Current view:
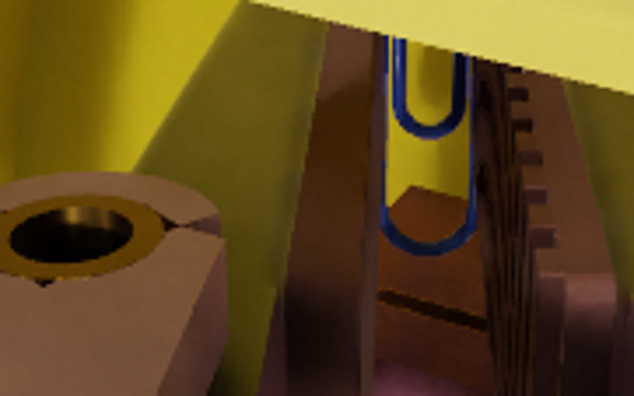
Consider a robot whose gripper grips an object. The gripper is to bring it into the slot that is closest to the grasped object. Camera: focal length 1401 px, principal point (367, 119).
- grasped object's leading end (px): (426, 256)
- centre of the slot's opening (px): (437, 311)
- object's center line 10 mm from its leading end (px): (428, 132)
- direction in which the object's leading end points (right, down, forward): [-0.01, 0.99, 0.10]
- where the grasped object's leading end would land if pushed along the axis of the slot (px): (415, 308)
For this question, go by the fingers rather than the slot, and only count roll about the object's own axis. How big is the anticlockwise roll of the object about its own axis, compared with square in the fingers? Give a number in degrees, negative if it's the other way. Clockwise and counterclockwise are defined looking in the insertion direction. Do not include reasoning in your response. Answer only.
-4
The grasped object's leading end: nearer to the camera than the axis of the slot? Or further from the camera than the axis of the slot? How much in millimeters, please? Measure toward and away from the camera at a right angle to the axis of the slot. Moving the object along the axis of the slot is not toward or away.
0.4 mm nearer
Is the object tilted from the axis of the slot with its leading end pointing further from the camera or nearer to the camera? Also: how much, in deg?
11° nearer
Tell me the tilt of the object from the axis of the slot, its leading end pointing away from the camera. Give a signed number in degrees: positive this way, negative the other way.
-11
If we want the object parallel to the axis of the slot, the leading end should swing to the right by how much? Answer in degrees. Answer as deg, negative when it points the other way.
-10
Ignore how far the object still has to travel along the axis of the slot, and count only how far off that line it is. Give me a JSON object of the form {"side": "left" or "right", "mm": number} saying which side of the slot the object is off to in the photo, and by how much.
{"side": "left", "mm": 1.8}
